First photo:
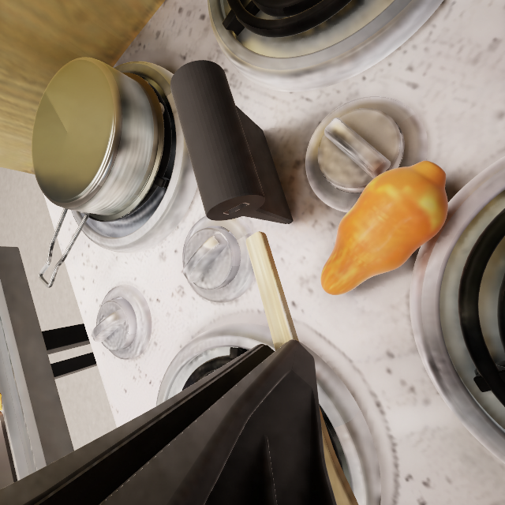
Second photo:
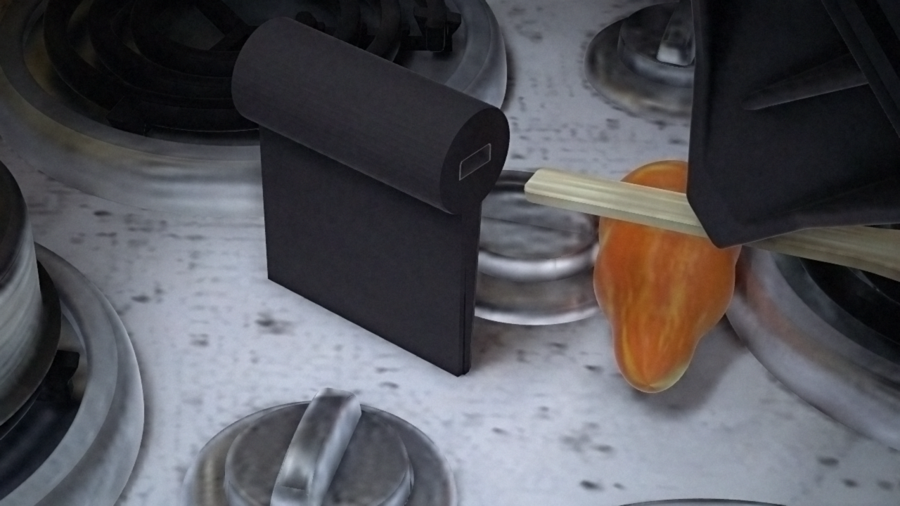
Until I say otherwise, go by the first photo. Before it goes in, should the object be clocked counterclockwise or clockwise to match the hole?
clockwise

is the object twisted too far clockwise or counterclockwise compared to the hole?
counterclockwise

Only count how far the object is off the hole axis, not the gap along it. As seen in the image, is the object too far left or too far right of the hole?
Too far right

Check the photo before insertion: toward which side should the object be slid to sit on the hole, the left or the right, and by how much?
The left, 3.6 mm

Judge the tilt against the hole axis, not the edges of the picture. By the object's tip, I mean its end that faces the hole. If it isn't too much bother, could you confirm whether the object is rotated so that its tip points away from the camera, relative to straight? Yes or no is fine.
Yes

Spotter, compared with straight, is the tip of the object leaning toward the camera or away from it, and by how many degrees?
Away from the camera, 12°
